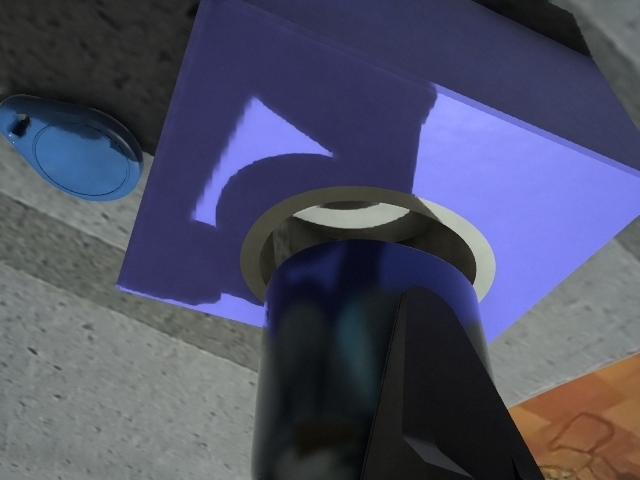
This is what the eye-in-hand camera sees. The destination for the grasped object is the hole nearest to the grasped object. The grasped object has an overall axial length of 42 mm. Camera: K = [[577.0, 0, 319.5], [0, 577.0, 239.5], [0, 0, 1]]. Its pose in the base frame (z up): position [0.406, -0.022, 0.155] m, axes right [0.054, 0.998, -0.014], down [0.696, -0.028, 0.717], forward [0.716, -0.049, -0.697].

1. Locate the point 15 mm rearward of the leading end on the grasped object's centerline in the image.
(376, 381)

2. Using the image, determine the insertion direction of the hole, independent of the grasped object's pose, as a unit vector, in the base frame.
[0.00, 0.00, -1.00]

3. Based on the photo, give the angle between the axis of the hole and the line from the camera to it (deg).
49.3°

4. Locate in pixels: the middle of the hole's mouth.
(367, 273)

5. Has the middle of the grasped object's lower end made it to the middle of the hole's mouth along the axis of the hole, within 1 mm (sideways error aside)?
No

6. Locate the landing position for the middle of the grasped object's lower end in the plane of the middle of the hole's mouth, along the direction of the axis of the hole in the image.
(369, 267)

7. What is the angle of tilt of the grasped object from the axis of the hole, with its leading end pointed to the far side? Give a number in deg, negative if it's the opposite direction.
0.7

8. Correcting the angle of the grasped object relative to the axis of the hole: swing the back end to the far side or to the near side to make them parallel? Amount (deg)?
Far side, 0.7°

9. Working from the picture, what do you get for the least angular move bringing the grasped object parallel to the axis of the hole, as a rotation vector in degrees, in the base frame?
[0, 1, 0]

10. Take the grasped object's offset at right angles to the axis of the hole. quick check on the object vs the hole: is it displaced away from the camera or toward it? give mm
toward the camera, 1.7 mm

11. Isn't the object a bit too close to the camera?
Yes

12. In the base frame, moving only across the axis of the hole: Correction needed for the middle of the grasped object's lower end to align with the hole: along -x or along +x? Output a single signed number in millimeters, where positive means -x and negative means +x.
-1.8

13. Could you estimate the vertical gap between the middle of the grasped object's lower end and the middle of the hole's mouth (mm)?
8.8 mm

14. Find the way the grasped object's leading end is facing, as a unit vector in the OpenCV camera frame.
[0.01, -0.71, 0.71]

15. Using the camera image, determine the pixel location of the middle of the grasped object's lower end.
(371, 305)

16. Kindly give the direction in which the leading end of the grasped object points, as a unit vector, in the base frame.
[0.01, 0.00, -1.00]
